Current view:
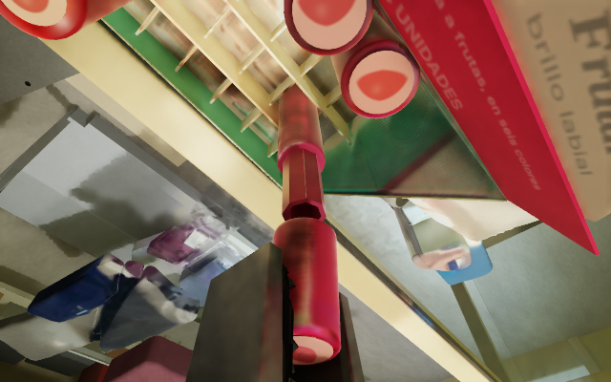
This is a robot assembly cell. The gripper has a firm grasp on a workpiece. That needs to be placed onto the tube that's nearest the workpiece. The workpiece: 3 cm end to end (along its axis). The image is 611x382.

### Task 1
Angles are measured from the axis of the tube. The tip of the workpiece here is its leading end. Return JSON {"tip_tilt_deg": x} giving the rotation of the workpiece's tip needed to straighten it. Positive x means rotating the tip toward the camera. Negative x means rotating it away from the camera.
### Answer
{"tip_tilt_deg": -3.7}

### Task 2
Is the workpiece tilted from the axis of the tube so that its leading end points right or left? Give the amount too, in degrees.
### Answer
right, 4.6 degrees

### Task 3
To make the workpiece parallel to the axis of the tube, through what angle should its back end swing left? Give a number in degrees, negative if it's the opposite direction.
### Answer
-4.6

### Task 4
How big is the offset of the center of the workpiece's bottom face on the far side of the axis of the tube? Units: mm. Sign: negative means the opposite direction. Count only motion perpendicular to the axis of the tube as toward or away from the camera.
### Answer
-0.2
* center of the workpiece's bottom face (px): [305, 237]
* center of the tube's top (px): [304, 215]
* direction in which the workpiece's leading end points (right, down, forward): [0.03, -0.68, 0.73]
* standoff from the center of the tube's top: 8.9 mm
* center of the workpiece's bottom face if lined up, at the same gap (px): [305, 238]
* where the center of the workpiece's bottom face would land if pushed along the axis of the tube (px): [303, 215]
